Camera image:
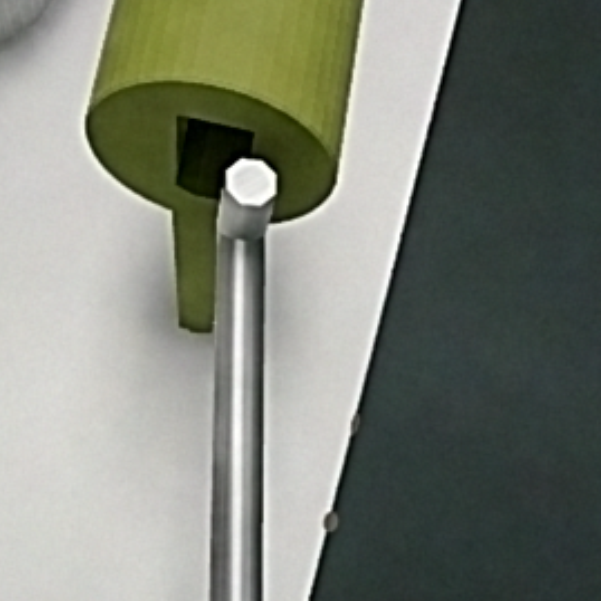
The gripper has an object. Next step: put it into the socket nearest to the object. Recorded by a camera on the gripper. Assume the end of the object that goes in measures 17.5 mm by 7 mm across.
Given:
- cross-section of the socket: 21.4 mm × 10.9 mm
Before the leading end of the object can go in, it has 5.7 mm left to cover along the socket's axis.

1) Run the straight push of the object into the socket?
No. Tilt the object's rear end 9° to the left, pivoting on its leading end. Shift the object 5.5 mm to the left and 4.6 mm further from the camera. Then push it straight in.

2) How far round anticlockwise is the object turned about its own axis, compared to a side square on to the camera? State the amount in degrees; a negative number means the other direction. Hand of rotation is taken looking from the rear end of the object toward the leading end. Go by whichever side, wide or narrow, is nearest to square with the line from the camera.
-5
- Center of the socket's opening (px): (211, 163)
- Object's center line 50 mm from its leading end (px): (240, 537)
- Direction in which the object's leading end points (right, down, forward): [0.00, -0.97, 0.24]
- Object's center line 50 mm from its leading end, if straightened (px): (182, 532)
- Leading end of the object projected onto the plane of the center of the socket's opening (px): (251, 156)
